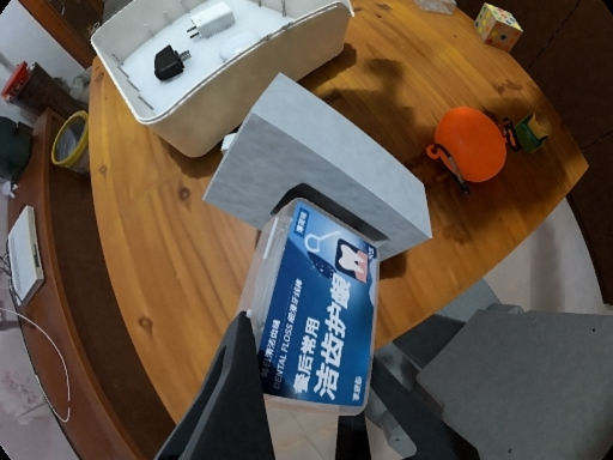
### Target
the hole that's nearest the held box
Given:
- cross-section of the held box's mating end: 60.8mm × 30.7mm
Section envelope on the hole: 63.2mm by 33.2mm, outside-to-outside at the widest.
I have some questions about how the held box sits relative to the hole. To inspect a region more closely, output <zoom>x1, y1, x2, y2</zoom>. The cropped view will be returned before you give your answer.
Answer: <zoom>160, 100, 480, 420</zoom>
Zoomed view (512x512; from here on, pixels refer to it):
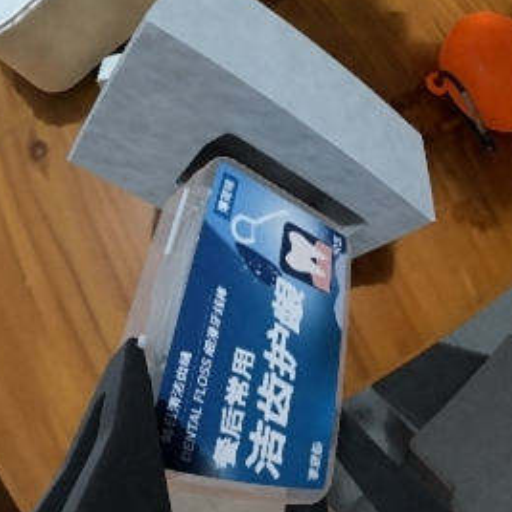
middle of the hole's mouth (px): (273, 202)
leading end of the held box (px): (262, 209)
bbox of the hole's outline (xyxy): [170, 127, 372, 255]
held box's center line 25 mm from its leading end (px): (251, 274)
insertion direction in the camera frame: [0.17, -0.80, 0.58]
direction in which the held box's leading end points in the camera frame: [0.17, -0.80, 0.57]
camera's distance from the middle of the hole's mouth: 13.9 cm
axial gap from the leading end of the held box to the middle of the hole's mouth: 1.6 mm
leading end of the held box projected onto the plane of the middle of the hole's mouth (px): (262, 205)
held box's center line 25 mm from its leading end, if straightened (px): (251, 274)

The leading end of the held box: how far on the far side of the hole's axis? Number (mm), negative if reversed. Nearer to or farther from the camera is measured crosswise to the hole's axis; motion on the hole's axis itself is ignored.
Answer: 2.6

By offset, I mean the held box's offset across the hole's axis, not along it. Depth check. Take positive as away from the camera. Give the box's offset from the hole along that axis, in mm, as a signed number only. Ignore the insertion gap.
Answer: +2.6

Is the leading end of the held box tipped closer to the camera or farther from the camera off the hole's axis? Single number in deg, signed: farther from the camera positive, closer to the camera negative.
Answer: 0

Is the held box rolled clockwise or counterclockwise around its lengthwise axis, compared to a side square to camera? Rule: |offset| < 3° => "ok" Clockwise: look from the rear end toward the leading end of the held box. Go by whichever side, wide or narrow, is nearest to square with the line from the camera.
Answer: clockwise
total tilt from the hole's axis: 1°
